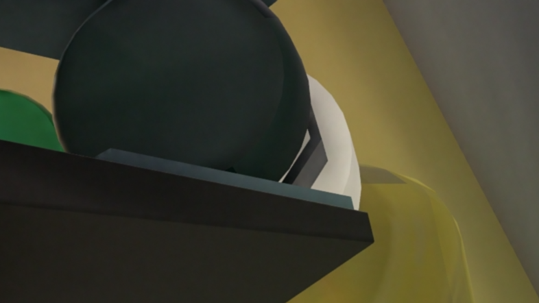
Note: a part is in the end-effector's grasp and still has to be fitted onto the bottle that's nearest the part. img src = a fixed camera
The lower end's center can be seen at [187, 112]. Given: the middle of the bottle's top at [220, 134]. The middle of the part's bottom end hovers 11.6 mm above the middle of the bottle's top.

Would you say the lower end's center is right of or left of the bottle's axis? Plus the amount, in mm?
3.1 mm left
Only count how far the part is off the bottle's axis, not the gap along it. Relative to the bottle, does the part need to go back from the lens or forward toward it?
Back from the lens, 2.8 mm.
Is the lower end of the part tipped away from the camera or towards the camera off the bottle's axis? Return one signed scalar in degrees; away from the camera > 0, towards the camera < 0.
5
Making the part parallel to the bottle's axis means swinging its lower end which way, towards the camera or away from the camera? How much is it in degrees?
5° towards
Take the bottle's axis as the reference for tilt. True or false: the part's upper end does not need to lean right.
false
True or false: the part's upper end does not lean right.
true
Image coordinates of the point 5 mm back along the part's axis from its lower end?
[178, 95]
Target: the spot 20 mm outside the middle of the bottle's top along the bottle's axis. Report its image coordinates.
[192, 51]
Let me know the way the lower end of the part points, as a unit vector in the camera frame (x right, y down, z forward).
[0.21, 0.40, 0.89]
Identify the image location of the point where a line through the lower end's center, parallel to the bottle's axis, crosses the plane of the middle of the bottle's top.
[203, 159]
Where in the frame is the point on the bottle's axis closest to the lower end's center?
[204, 87]
